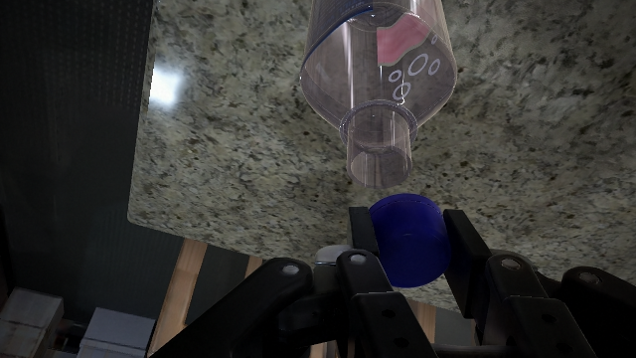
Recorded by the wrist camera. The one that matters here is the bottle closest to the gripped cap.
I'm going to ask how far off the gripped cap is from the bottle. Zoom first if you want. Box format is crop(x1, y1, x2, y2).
crop(260, 70, 460, 270)
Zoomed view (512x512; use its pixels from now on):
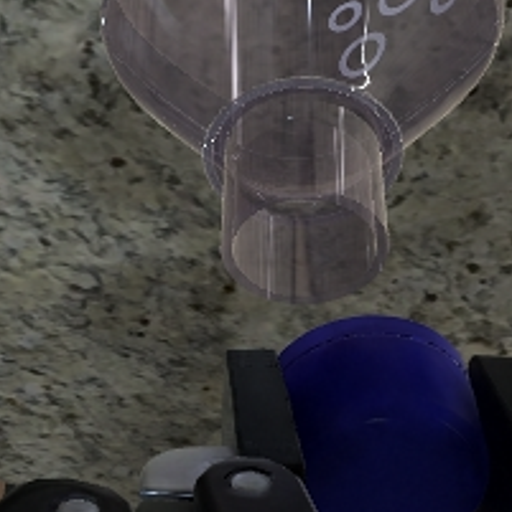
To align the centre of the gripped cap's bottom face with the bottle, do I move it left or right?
Left
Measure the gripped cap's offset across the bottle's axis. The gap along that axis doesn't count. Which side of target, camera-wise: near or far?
Far.
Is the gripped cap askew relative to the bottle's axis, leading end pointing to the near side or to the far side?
Far side
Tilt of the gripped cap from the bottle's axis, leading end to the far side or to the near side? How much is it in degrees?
Far side, 12°
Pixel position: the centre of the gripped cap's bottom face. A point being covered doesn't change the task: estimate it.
(363,394)
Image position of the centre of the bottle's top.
(304,250)
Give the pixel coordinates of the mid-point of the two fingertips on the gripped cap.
(362,411)
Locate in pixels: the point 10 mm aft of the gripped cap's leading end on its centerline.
(373,442)
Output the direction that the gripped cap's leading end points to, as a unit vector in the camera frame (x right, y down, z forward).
[0.02, -0.59, 0.81]
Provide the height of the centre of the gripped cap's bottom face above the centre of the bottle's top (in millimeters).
20 mm
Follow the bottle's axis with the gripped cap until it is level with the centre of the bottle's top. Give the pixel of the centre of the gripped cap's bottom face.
(357,292)
